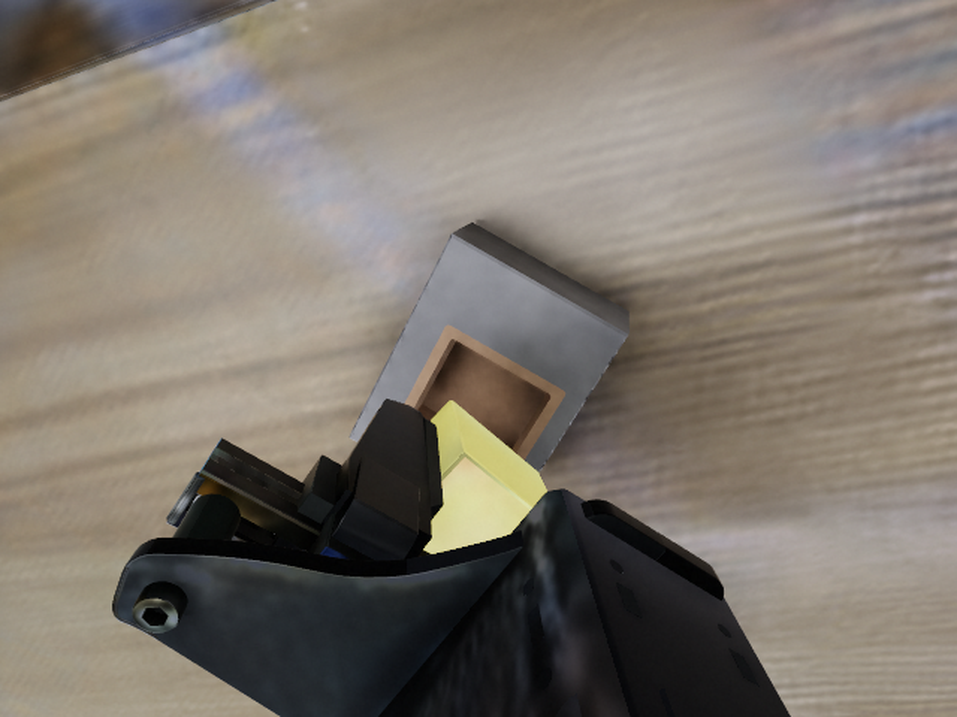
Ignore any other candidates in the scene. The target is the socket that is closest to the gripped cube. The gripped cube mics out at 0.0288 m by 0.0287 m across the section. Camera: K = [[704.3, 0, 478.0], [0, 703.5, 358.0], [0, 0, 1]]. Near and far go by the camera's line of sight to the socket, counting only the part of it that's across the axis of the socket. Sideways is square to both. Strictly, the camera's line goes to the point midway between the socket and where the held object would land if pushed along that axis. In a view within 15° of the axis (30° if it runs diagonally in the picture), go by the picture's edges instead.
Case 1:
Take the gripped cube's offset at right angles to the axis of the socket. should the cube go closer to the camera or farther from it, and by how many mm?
closer to the camera, 5.1 mm
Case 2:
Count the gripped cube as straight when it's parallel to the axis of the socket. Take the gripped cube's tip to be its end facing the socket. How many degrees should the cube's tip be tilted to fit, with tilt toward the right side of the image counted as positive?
16°
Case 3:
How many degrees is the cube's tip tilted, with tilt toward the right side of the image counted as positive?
-16°
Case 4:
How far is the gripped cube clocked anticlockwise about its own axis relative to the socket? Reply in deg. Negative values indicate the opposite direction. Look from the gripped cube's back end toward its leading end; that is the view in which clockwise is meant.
-15
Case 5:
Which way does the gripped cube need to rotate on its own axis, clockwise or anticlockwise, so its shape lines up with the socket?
anticlockwise
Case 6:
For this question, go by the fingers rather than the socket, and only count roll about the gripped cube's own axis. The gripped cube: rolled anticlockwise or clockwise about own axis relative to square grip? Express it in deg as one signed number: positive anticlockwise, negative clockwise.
-8
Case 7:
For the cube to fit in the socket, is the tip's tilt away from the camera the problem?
Yes
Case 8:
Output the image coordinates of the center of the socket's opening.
(475, 412)
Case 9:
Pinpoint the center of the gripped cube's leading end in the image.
(454, 480)
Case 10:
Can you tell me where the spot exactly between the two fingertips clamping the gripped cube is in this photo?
(460, 491)
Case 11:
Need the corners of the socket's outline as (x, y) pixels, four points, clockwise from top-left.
(451, 337), (552, 395), (497, 482), (403, 427)
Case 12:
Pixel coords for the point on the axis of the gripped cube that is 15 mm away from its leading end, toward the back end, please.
(460, 510)
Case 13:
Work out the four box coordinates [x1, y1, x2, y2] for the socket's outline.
[403, 337, 552, 482]
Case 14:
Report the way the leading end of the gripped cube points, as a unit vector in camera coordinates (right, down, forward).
[-0.12, -0.26, 0.96]
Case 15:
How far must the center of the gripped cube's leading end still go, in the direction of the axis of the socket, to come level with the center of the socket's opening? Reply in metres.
0.0274 m
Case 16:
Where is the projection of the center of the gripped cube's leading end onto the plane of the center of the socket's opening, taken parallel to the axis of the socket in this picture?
(478, 433)
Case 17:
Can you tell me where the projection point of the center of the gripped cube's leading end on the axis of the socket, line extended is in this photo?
(450, 456)
